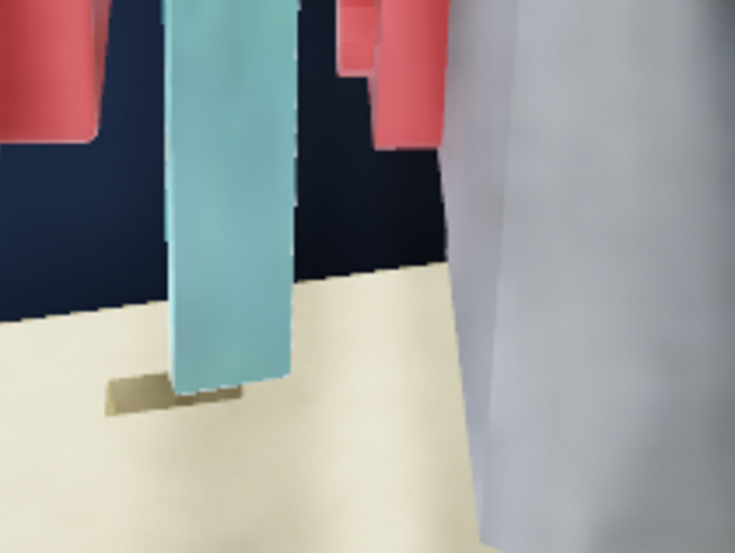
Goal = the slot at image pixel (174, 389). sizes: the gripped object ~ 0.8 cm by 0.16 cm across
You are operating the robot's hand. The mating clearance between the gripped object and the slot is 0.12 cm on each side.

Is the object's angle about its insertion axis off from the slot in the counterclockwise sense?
Yes.
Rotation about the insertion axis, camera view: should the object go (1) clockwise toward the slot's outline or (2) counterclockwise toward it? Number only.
1
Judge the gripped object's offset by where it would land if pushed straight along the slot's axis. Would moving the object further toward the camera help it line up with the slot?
No
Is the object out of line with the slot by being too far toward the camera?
Yes
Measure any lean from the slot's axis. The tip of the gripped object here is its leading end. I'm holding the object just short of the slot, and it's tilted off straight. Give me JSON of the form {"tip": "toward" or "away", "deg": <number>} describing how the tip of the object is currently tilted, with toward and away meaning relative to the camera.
{"tip": "away", "deg": 8}
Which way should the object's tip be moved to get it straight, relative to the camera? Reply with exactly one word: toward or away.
toward
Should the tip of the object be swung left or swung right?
It should be swung right.
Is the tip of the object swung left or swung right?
It's swung left.
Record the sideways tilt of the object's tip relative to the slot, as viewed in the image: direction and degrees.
Left, 7°
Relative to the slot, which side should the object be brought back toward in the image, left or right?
Left
